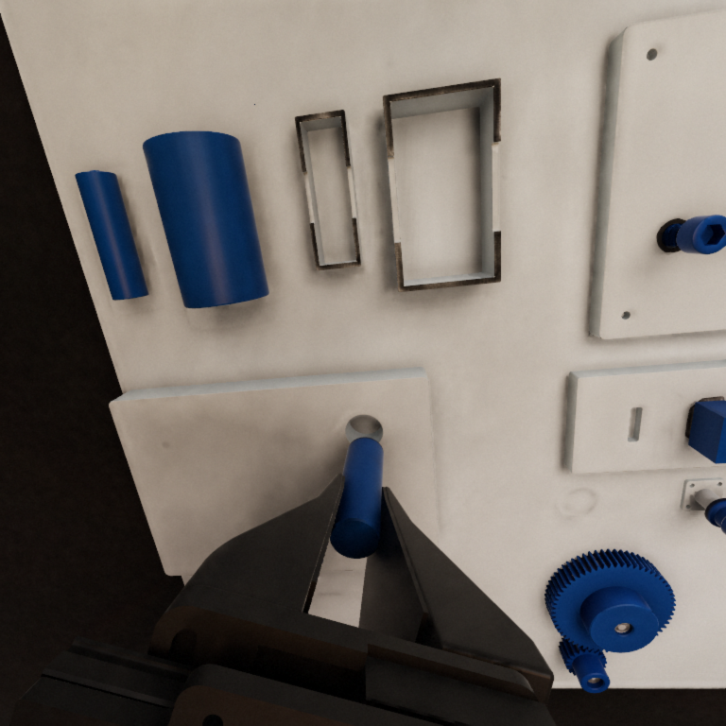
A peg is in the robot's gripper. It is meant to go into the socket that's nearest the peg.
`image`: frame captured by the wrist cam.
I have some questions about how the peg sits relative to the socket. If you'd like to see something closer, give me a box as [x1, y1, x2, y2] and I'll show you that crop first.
[280, 400, 460, 580]
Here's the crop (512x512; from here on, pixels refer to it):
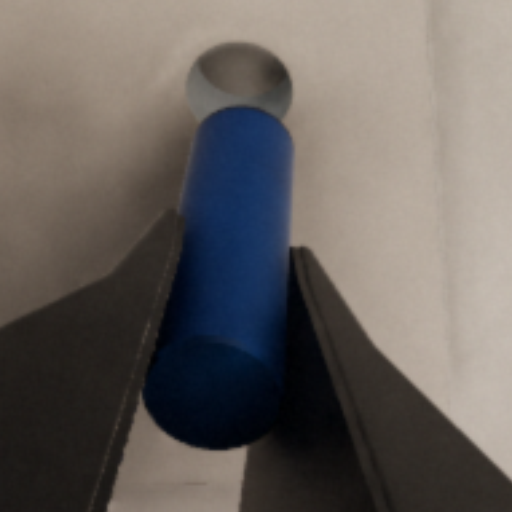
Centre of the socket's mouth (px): (238, 91)
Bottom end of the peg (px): (243, 149)
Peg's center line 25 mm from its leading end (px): (230, 252)
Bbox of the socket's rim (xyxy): [186, 43, 292, 138]
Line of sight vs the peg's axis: 32°
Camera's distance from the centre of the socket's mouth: 17.9 cm
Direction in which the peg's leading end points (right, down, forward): [0.07, -0.32, 0.94]
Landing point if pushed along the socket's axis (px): (247, 112)
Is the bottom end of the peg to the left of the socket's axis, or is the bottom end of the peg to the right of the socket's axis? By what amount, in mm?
1.8 mm right
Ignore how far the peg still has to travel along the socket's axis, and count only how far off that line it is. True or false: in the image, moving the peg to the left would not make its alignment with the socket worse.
True
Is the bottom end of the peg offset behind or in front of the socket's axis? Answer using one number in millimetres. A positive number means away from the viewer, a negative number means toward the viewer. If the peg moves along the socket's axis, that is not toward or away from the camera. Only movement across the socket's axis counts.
3.7
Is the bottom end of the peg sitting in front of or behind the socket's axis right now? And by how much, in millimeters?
3.7 mm behind
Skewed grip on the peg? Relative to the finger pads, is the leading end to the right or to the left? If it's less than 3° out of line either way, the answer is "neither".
neither
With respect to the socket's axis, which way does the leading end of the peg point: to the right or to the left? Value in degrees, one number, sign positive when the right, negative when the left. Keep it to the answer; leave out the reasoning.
0
